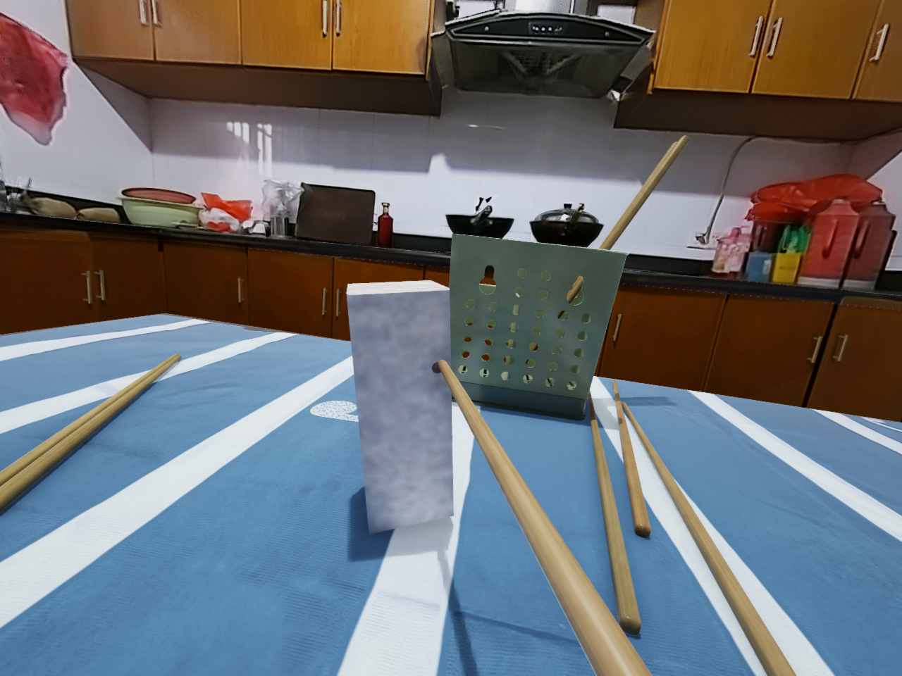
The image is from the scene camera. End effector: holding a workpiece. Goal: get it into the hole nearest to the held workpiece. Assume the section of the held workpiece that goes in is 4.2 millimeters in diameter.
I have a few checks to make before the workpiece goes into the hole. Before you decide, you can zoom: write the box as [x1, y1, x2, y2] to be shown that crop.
[380, 300, 480, 400]
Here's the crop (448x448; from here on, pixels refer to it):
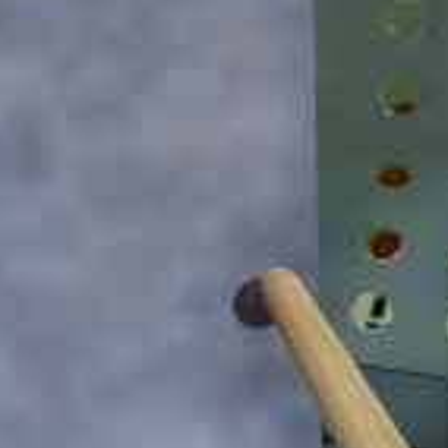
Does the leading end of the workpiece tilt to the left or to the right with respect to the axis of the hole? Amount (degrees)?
Right, 1.7 degrees
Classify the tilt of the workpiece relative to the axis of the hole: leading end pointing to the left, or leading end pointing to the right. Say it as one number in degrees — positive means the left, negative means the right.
-1.7
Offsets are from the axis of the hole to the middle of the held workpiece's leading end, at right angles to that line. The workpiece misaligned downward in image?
No
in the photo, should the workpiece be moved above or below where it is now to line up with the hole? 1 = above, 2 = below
2
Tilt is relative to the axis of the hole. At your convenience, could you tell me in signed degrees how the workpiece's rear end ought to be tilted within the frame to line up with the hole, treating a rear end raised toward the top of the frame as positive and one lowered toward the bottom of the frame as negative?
+2.8°
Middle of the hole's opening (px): (259, 303)
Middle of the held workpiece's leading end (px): (275, 280)
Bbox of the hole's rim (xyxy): [233, 277, 285, 329]
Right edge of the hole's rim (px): (285, 301)
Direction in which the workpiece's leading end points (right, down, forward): [-0.23, -0.29, 0.93]
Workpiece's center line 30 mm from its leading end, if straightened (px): (370, 403)
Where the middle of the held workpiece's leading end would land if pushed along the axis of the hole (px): (268, 271)
